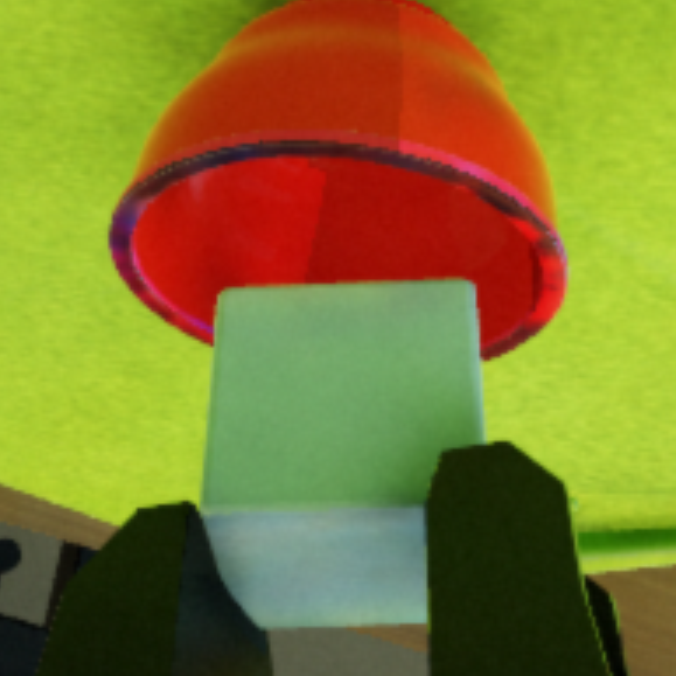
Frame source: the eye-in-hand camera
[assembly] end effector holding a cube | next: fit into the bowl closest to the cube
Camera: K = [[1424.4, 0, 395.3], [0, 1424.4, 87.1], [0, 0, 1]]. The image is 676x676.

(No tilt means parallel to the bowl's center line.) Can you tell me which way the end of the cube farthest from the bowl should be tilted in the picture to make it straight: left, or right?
Left
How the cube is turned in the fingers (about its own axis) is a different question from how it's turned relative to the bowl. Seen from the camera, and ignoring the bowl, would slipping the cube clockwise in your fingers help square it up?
No
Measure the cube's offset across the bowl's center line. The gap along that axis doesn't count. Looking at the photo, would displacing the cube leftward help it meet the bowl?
Yes
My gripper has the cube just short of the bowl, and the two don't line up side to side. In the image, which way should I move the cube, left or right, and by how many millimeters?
Left, 2.5 mm
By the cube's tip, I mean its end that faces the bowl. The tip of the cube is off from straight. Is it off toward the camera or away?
away
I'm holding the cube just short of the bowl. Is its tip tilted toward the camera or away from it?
Away from the camera.
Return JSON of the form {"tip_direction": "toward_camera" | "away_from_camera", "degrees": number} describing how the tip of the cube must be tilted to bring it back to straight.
{"tip_direction": "toward_camera", "degrees": 7}
